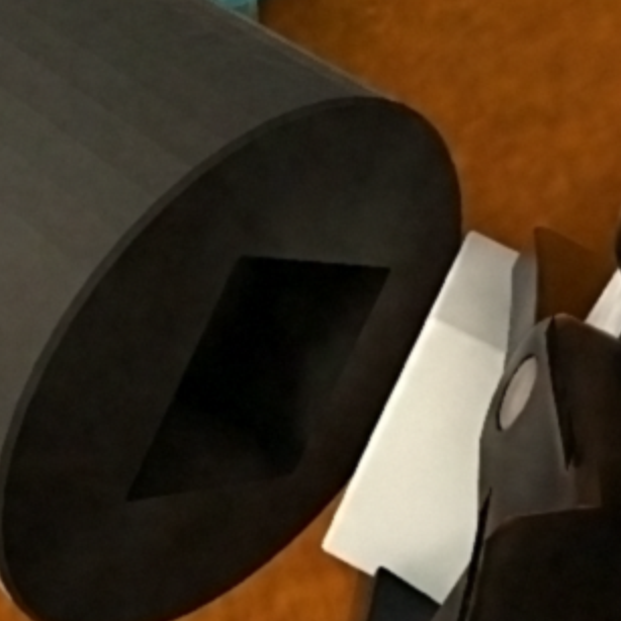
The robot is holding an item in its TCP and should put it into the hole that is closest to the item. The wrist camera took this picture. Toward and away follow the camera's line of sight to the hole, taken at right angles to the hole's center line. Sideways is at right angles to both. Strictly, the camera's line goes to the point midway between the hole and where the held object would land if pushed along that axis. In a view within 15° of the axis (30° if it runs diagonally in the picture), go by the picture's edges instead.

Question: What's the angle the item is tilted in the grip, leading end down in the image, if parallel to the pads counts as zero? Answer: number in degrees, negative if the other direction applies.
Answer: 2

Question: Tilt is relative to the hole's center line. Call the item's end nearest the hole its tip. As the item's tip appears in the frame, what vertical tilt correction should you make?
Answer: Tip tilted up

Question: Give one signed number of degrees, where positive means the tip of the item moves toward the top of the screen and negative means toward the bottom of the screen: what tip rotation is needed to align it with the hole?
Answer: 10

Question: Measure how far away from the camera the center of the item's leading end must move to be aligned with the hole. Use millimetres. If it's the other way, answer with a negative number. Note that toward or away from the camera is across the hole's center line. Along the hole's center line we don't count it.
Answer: -1.0

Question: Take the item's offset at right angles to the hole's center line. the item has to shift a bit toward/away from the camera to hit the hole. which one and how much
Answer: toward, 1.0 mm

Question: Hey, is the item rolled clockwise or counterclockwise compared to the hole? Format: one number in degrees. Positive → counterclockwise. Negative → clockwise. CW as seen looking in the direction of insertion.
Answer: 10

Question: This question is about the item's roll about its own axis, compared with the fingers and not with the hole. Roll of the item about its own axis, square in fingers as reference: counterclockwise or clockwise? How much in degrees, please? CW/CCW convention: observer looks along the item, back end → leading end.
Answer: 3 degrees counterclockwise

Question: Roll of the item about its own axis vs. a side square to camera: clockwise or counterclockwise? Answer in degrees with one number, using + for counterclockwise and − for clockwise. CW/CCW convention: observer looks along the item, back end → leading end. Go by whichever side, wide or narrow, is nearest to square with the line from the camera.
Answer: 27

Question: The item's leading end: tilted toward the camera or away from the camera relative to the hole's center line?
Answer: toward

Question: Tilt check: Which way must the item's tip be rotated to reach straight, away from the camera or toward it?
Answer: The tip must be rotated 26° away from the camera.

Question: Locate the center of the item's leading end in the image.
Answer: [400, 377]

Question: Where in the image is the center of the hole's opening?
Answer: [268, 376]

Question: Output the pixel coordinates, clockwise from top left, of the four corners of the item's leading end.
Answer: [470, 227], [430, 317], [318, 551], [377, 423]

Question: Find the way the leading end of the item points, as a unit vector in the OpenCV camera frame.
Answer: [-0.90, -0.43, 0.10]

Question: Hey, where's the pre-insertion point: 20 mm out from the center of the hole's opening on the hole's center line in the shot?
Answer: [421, 497]

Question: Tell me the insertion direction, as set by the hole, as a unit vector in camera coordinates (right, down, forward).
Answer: [-0.73, -0.41, 0.55]

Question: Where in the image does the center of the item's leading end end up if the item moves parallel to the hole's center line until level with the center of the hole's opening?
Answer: [318, 317]

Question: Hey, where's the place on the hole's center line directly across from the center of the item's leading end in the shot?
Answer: [349, 440]
